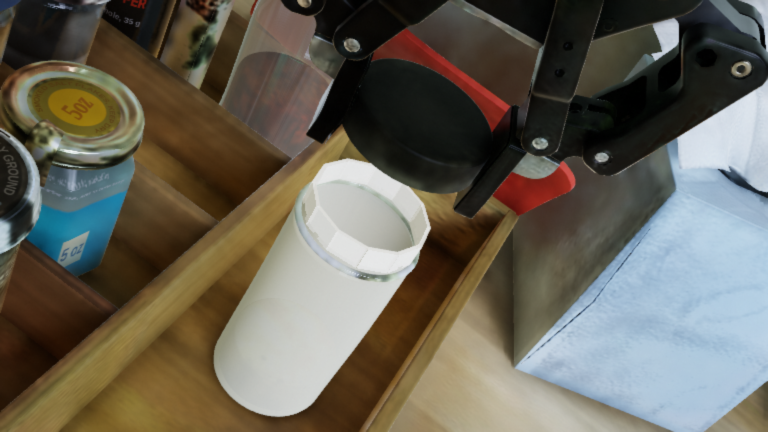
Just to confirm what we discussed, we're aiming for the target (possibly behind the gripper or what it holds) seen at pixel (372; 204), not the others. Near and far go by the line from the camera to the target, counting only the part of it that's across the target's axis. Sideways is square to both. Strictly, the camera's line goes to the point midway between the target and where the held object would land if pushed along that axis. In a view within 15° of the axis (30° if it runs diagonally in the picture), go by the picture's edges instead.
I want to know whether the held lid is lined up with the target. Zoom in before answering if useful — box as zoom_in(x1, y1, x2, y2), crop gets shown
zoom_in(280, 10, 520, 250)
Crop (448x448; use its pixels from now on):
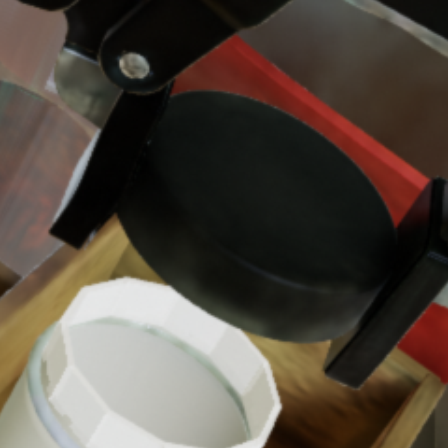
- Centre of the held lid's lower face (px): (241, 239)
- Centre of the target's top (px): (172, 363)
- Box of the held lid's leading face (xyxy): [110, 142, 366, 344]
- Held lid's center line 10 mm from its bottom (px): (267, 198)
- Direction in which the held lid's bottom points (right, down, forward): [-0.43, 0.65, 0.62]
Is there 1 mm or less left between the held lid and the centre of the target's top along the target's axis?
No
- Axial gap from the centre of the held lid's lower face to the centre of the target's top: 27.0 mm
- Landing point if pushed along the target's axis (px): (177, 342)
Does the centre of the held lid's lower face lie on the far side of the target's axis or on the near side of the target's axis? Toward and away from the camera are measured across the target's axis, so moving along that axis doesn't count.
Far side
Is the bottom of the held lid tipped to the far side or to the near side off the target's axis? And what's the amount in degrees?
0°
